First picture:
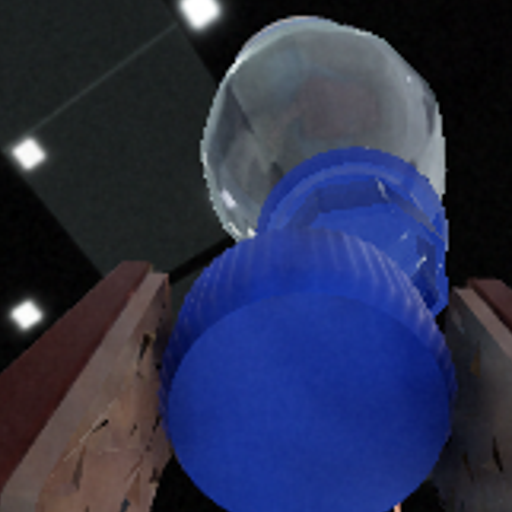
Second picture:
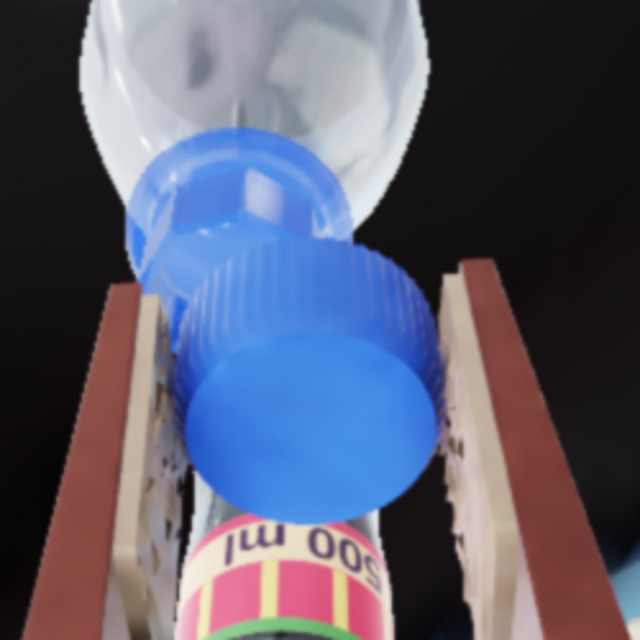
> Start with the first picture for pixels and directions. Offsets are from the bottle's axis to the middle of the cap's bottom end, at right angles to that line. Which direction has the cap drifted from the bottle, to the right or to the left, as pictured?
It has drifted to the left.

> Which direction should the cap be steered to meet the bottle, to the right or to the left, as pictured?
It should be steered to the right.

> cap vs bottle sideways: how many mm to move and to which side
9.6 mm, right

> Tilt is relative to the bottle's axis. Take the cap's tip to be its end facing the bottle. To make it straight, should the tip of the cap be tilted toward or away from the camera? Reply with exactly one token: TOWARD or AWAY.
TOWARD

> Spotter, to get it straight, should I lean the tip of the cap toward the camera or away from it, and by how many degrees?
Toward the camera, 4°
